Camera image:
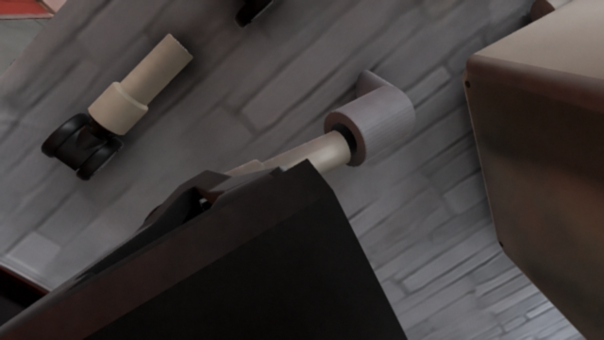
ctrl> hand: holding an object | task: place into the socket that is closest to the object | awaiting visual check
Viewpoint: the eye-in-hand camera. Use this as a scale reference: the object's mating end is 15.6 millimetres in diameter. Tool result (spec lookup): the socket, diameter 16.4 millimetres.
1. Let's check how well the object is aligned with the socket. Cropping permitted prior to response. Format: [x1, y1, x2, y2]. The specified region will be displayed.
[290, 90, 390, 190]
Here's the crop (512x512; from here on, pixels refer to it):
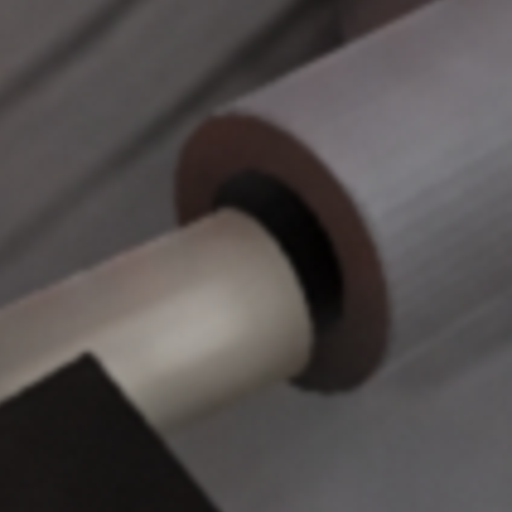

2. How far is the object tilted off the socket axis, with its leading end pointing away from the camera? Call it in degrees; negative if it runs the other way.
-10.3

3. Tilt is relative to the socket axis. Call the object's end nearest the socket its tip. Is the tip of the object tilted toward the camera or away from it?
toward

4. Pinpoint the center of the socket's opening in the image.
(275, 257)

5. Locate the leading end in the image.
(263, 290)

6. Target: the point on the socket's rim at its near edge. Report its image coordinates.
(325, 228)

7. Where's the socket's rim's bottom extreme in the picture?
(322, 341)

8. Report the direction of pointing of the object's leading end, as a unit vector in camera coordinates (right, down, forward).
[0.88, -0.41, 0.25]

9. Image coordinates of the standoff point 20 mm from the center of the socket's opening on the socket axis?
(96, 359)

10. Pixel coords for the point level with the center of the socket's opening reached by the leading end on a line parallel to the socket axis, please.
(277, 282)
